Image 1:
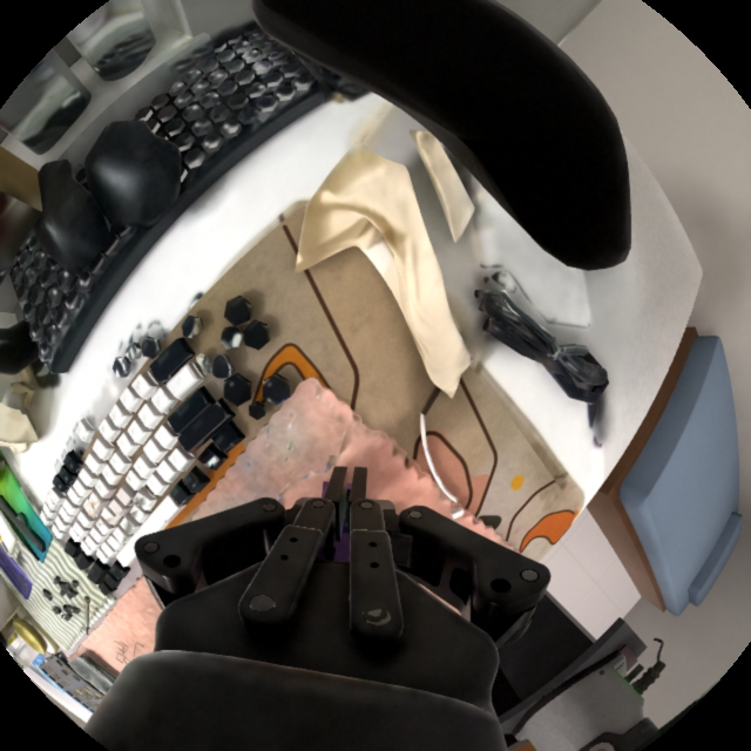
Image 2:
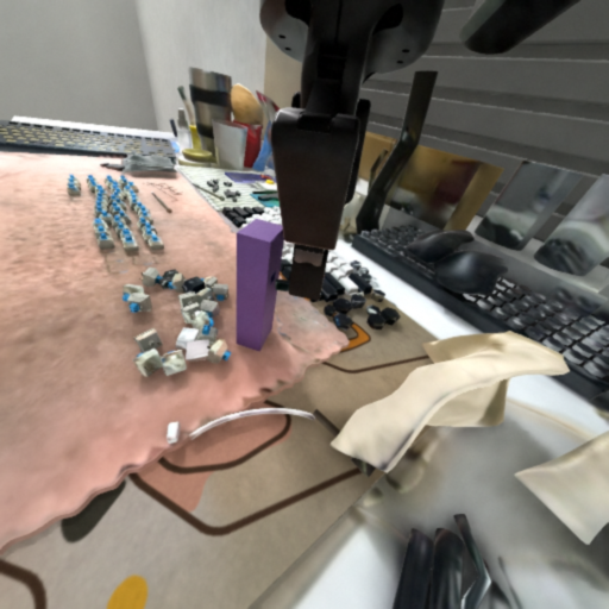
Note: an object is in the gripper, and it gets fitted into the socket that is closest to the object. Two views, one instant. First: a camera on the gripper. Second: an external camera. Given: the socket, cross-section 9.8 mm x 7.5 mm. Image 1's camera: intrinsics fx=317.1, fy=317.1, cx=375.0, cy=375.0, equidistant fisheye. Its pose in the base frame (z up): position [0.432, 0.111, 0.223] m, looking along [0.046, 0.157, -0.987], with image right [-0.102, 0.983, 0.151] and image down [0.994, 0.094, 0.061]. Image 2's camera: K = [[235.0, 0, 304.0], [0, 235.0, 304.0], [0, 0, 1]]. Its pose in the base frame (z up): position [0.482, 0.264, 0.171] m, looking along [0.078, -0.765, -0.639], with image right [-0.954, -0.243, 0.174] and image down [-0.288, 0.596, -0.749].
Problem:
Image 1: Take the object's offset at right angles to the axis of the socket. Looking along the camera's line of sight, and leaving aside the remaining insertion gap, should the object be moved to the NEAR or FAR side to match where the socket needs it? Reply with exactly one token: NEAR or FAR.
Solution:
NEAR
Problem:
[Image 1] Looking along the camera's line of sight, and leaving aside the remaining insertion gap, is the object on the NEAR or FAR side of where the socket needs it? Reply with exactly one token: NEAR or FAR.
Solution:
FAR
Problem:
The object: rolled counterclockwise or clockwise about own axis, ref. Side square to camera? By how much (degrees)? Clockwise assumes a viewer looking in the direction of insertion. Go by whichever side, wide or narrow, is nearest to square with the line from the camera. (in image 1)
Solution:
Hard to tell from this view: probably between 19° clockwise and 16° counterclockwise. A closer look or another angle would help.
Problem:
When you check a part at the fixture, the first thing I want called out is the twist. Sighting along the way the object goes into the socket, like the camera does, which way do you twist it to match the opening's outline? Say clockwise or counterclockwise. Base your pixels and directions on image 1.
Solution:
counterclockwise
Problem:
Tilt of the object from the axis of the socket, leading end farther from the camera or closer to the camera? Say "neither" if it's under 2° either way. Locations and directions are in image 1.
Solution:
farther
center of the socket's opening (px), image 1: [350, 530]
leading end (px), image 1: [350, 523]
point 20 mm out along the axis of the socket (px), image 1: [353, 497]
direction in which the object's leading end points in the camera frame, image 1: [-0.08, 0.98, 0.17]
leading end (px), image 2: [274, 283]
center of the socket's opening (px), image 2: [273, 277]
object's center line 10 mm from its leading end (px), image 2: [287, 285]
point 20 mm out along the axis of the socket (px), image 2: [299, 285]
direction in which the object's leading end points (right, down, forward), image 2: [-0.98, -0.17, 0.12]
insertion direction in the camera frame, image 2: [-0.95, -0.29, 0.08]
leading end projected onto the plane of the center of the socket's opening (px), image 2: [272, 282]
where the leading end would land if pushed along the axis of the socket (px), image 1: [349, 525]
